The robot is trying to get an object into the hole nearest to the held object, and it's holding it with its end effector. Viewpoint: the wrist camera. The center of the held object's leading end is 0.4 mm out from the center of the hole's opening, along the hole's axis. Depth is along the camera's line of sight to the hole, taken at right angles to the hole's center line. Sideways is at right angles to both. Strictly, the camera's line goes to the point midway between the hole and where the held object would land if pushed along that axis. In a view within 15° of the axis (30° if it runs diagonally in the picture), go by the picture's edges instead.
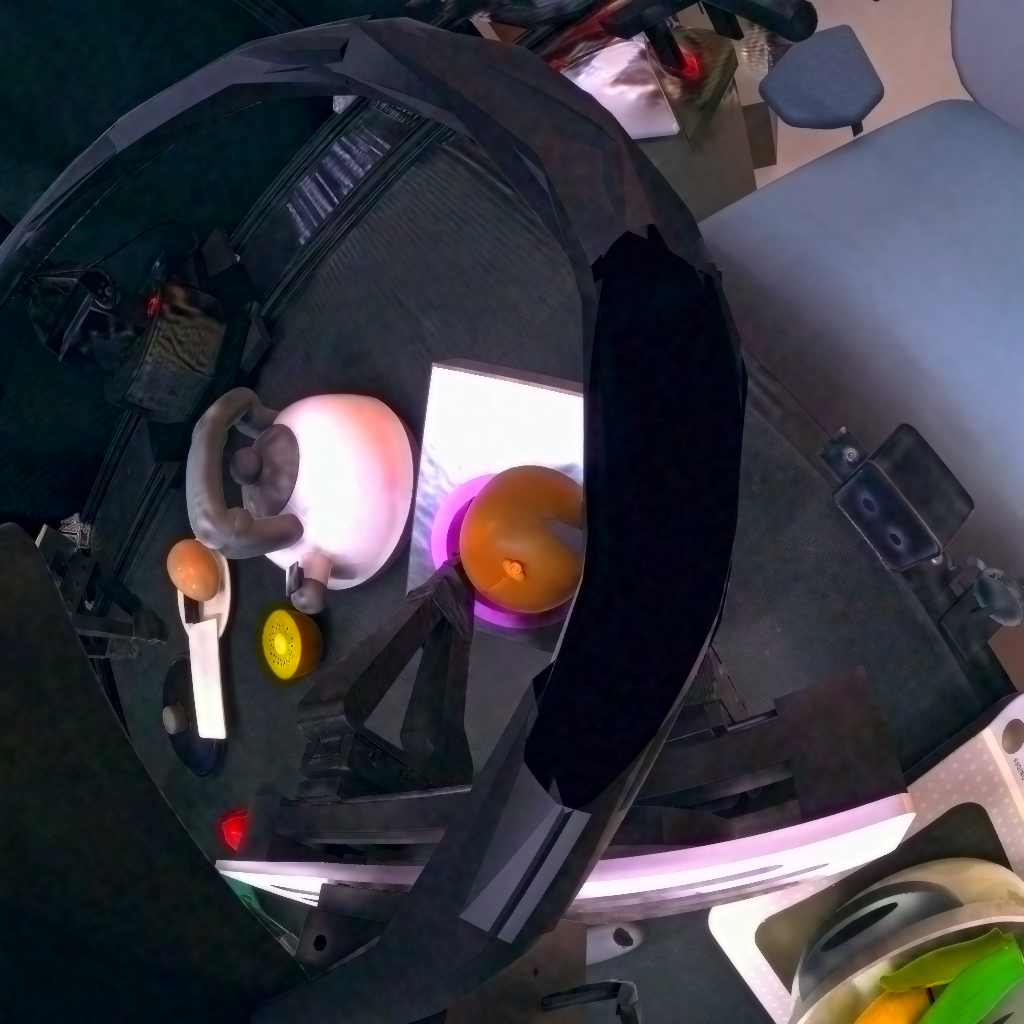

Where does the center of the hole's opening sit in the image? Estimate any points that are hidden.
[511, 555]

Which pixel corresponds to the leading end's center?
[537, 528]

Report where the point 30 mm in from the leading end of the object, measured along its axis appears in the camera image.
[516, 566]

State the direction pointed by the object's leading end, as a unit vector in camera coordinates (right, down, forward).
[0.25, -0.34, 0.91]

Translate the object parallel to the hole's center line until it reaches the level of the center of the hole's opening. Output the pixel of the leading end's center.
[537, 528]

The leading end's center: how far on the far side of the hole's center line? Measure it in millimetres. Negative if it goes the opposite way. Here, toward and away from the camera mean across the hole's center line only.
-14.6
